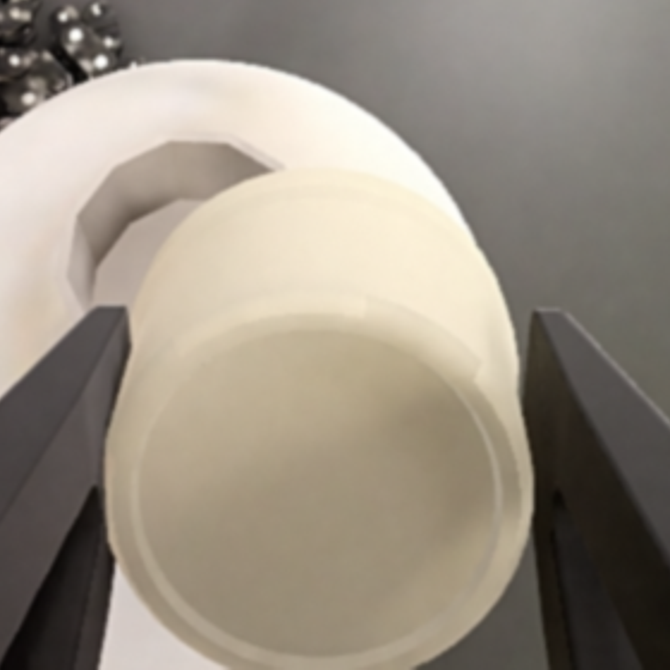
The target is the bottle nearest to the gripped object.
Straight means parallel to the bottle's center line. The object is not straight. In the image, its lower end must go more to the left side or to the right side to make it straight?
left

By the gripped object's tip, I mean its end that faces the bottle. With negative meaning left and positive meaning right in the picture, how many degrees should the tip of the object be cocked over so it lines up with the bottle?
-6°

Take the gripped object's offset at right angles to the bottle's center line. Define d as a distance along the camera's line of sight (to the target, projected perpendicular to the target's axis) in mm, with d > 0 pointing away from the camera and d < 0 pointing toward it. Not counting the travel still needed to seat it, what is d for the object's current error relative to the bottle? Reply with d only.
-17.1

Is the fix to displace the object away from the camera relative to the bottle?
Yes

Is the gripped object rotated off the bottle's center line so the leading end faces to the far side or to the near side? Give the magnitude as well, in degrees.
43° to the far side

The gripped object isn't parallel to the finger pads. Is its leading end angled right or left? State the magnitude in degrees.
0°

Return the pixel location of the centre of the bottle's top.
(187, 248)

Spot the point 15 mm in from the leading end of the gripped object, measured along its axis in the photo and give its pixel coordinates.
(319, 429)

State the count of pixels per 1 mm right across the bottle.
8.1

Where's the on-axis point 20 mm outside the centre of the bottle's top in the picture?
(176, 187)

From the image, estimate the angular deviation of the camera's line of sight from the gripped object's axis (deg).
29

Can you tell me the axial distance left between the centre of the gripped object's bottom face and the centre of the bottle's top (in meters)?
0.0159

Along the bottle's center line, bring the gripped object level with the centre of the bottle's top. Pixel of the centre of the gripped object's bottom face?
(317, 380)

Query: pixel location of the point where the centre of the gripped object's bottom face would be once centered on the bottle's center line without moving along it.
(179, 201)

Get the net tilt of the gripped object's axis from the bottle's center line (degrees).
44

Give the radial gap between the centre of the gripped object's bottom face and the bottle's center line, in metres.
0.0226
